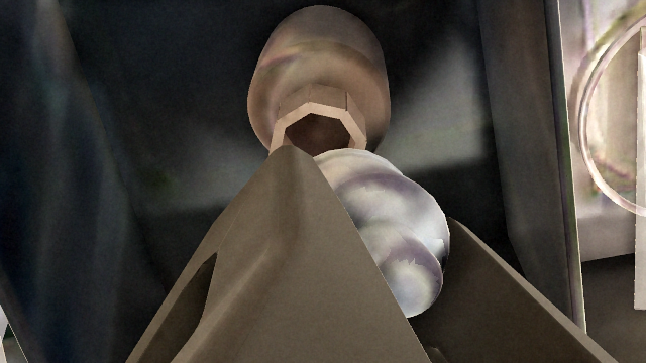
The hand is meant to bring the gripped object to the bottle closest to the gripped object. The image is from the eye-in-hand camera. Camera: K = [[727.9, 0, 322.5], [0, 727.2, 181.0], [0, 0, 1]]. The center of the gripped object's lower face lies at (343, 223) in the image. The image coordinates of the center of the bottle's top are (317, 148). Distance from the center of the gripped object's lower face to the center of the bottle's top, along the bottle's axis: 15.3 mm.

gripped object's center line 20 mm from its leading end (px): (403, 280)
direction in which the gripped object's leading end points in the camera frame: [-0.23, -0.19, 0.95]
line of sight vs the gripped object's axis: 21°
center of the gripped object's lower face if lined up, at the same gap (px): (313, 200)
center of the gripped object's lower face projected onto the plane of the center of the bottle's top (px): (343, 168)
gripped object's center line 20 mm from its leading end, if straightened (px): (343, 331)
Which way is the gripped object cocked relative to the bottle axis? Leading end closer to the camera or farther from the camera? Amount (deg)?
farther, 14°
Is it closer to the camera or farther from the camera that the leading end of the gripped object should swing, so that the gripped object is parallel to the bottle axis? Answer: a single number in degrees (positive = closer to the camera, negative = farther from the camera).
14
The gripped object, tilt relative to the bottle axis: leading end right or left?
left
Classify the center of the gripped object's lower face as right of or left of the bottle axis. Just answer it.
right
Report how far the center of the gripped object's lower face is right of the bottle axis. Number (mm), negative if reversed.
3
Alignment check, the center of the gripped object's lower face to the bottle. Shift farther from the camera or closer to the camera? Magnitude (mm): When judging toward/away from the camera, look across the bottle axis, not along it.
closer, 3 mm
